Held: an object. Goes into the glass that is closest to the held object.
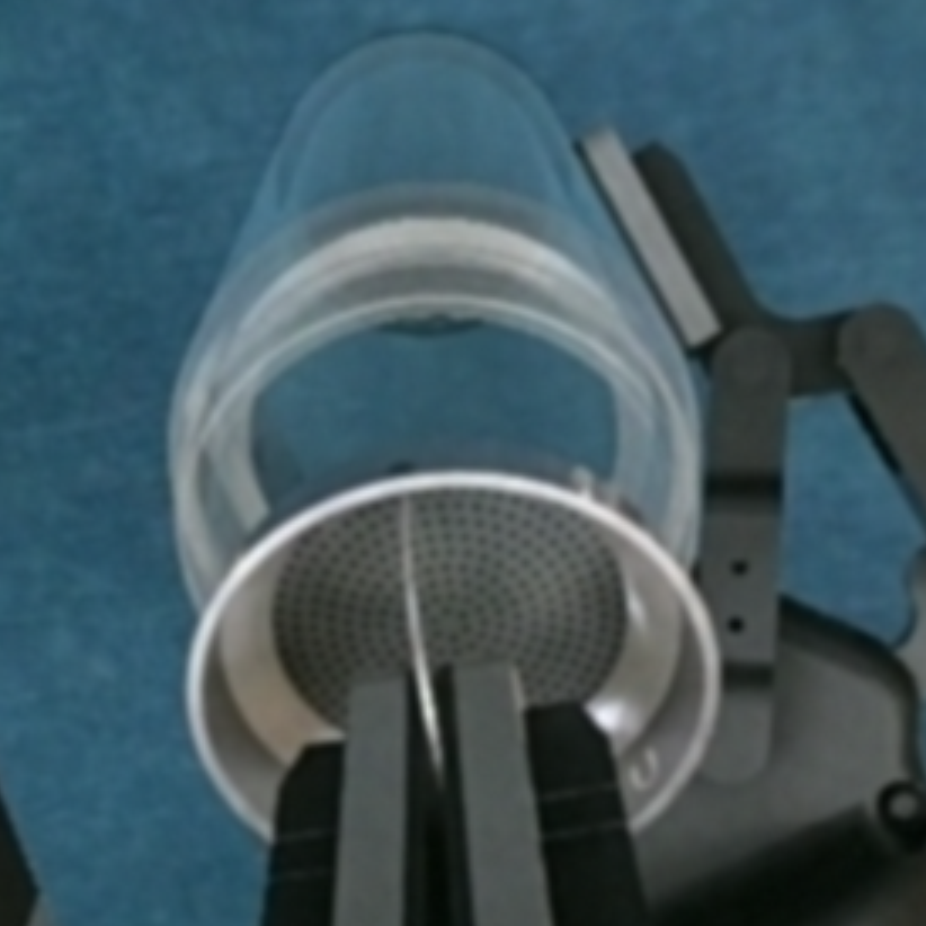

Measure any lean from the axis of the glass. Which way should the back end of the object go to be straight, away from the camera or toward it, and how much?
Toward the camera, 4 degrees.
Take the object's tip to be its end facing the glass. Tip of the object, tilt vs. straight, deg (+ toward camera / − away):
4°
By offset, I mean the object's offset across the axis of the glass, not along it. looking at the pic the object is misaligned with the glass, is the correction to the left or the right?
to the left
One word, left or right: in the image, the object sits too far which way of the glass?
right
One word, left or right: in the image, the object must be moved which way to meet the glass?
left
